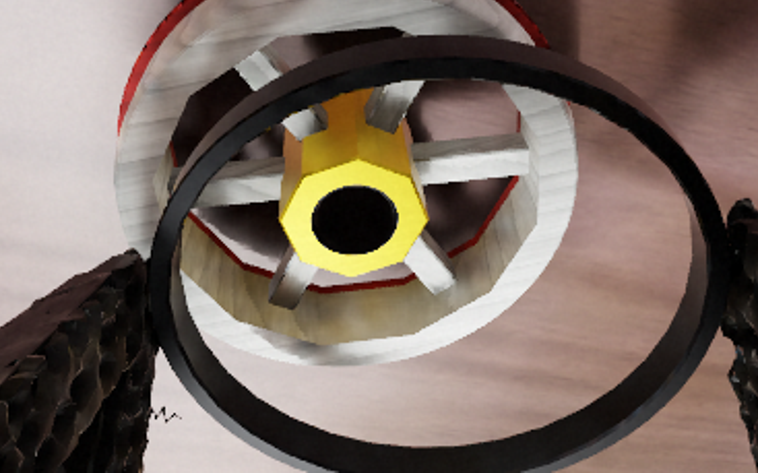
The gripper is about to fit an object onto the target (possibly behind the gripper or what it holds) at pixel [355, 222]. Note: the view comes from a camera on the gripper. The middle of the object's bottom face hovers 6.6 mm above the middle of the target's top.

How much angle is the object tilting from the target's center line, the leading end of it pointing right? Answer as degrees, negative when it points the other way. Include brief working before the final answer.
Leading end at [435, 279]
10 mm back along its center line: [440, 339]
If it were straight, that would be at [447, 338]
The difference has a component of 6.9 px left
At about 8.31 px/mm, that's 6.9 / 8.31 = 0.8 mm
Its back end leans asin(0.8 / 10) = 5° that way, so its leading end points right
Final answer: 5

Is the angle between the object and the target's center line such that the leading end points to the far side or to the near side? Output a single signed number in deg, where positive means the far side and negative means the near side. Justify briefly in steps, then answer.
If it were straight, the object would be seen about 43° from end-on
It's seen about 44° from end-on
Its back end leans 44 - 43 = 1° to the far side, so its leading end points to the near side
Final answer: -1

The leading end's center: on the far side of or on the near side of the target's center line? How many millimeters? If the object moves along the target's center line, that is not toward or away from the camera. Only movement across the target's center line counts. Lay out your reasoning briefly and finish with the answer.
Leading end at [435, 279], target at [355, 222]
Gap along the axis ≈ 6.6 mm
Pushed straight on, it lands at [429, 247]
Its miss has a component of 35.5 px to the far side
Scale that way ≈ 5.75 px/mm
Offset = 35.5 / 5.75 = 6.2 mm
Final answer: far side, 6.2 mm
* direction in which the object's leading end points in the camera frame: [-0.01, -0.46, 0.89]
